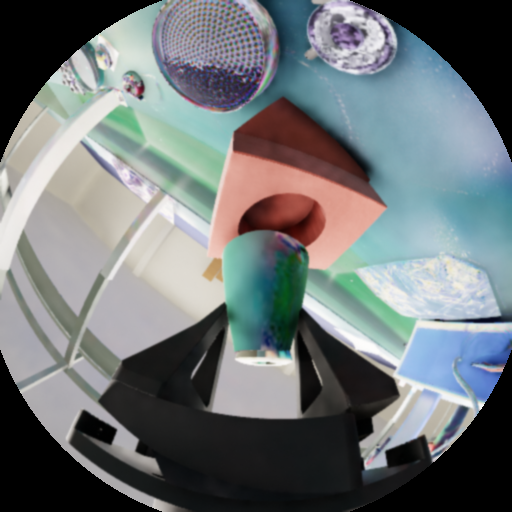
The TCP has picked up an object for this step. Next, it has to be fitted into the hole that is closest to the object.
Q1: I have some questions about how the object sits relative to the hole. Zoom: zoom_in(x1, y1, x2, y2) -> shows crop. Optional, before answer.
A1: zoom_in(130, 150, 390, 410)
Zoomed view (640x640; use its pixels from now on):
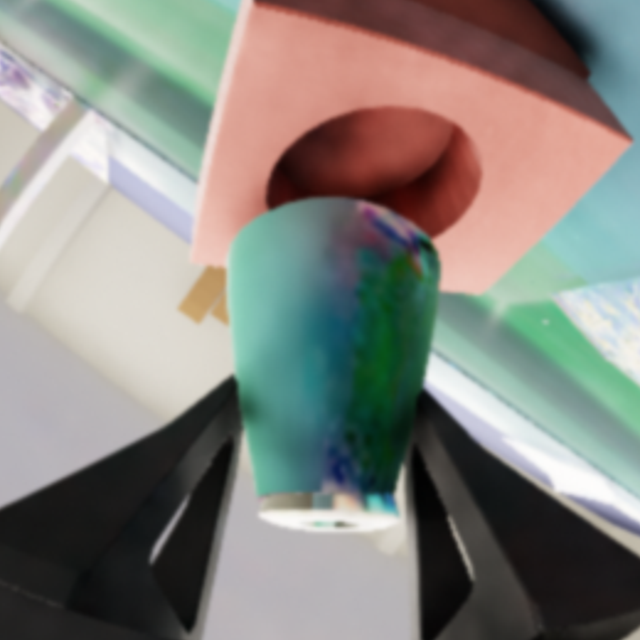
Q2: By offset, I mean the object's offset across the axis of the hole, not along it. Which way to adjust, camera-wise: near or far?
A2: Near.
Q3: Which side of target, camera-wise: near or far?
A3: Far.
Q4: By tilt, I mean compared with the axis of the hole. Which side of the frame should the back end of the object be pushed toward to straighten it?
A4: Right
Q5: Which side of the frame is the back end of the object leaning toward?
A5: Left
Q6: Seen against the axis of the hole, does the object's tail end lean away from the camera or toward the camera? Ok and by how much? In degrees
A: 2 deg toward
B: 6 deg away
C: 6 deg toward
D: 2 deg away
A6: C
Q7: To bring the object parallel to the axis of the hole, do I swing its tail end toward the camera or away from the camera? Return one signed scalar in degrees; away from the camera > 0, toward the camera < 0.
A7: 6
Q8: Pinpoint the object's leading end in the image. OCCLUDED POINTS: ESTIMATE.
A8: (333, 267)
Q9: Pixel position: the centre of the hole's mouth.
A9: (377, 195)
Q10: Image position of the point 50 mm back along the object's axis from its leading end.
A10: (326, 430)
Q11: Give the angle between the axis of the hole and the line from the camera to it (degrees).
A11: 48 deg
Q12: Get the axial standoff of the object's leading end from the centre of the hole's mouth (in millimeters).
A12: 13.8 mm
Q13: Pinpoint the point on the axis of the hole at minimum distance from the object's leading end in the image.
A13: (385, 232)
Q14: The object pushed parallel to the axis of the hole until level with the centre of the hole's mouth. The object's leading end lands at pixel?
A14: (328, 231)
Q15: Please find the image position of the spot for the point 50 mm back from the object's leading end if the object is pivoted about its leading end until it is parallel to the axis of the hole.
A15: (355, 434)
